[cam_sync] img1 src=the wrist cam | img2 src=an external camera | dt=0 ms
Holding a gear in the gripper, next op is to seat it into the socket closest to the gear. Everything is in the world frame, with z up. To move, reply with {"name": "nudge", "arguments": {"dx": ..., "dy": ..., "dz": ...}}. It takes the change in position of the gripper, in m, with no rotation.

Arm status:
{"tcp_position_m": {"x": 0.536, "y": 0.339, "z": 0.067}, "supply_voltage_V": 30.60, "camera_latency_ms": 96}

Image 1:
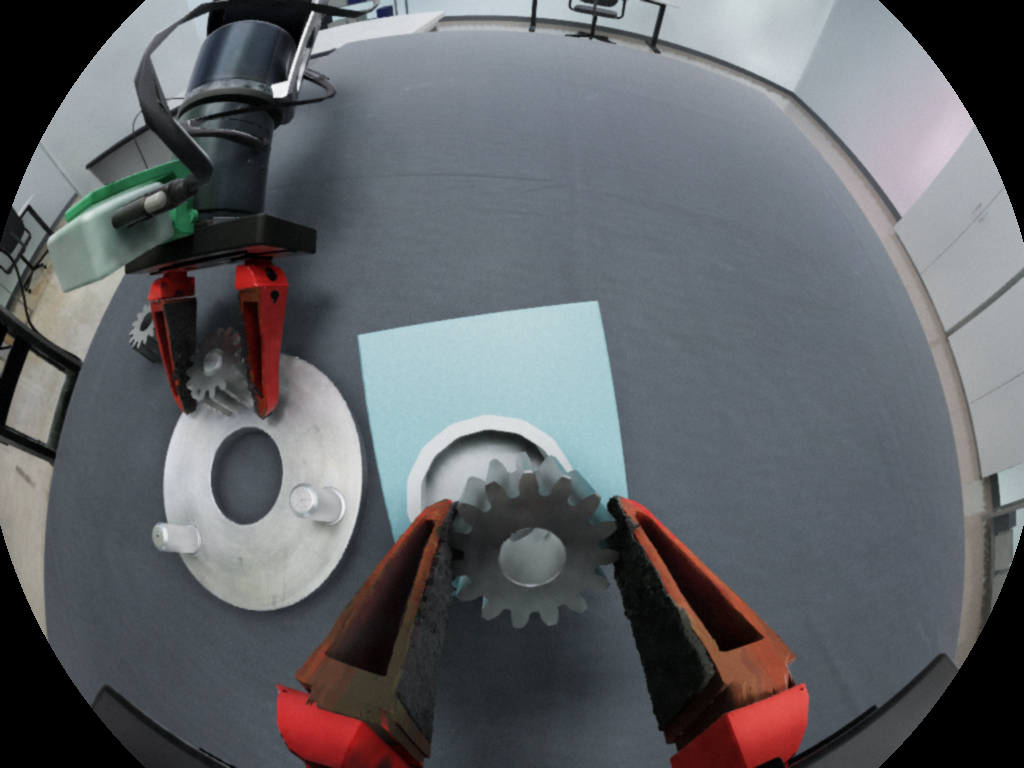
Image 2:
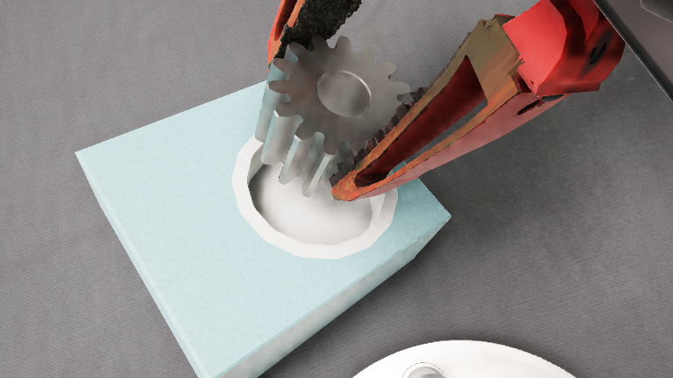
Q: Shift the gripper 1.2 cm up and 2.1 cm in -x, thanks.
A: {"name": "nudge", "arguments": {"dx": -0.021, "dy": 0.000, "dz": 0.012}}
